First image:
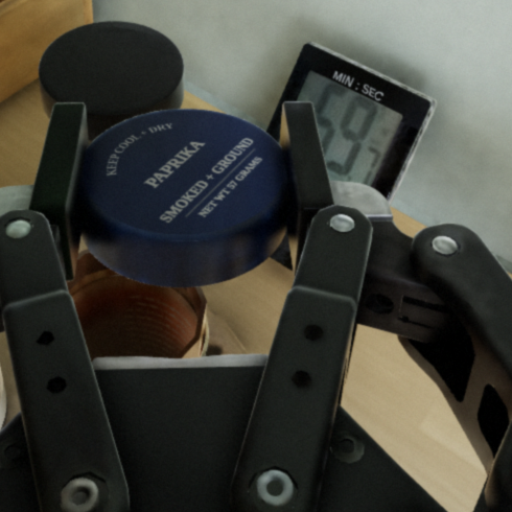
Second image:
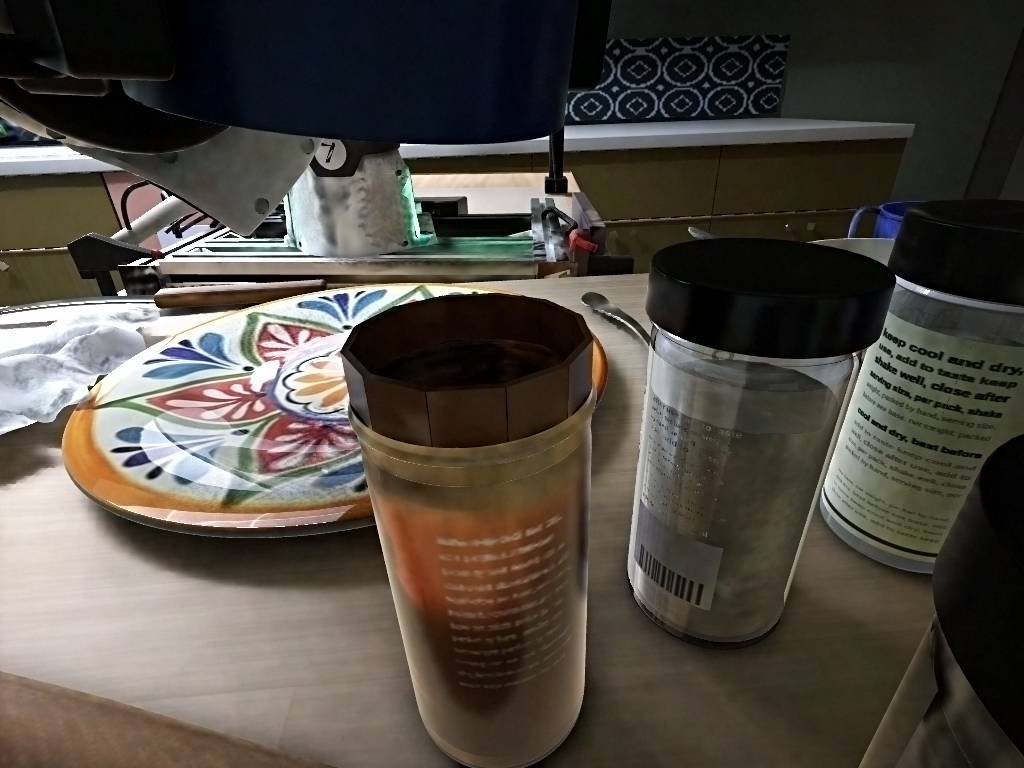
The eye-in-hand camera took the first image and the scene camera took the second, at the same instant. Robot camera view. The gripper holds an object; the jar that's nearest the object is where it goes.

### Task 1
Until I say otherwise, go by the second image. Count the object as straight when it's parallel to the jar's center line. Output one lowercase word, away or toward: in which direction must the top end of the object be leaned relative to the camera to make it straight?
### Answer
away

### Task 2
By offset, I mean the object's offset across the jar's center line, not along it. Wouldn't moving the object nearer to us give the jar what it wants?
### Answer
No

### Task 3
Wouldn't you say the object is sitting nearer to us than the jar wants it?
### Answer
Yes

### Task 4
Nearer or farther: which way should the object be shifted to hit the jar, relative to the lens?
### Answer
Farther

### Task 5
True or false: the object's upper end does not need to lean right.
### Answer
true

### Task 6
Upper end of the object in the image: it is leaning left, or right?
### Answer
right

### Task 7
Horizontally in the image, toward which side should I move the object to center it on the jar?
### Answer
The right.
